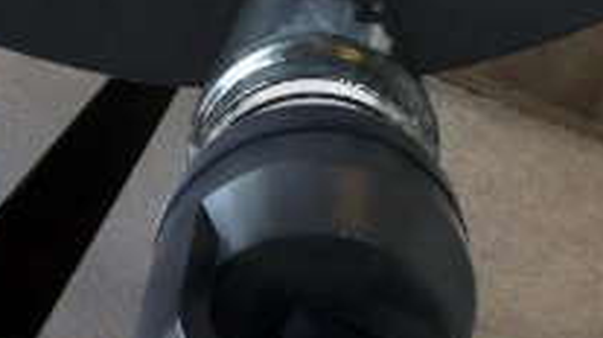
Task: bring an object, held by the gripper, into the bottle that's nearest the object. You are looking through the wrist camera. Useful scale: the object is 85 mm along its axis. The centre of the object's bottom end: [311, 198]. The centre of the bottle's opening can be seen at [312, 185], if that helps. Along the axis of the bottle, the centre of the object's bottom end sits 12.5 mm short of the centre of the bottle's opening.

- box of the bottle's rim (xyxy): [199, 81, 424, 283]
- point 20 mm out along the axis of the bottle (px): [310, 224]
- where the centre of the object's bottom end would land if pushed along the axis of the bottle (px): [312, 175]
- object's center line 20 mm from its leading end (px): [311, 242]
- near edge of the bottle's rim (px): [317, 79]

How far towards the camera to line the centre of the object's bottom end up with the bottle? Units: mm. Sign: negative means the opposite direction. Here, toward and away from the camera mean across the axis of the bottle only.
-3

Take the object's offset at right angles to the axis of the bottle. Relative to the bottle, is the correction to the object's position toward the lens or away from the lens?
Away from the lens
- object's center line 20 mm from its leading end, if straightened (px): [308, 242]
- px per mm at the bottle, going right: 3.2
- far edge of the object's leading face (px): [306, 299]
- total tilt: 2°
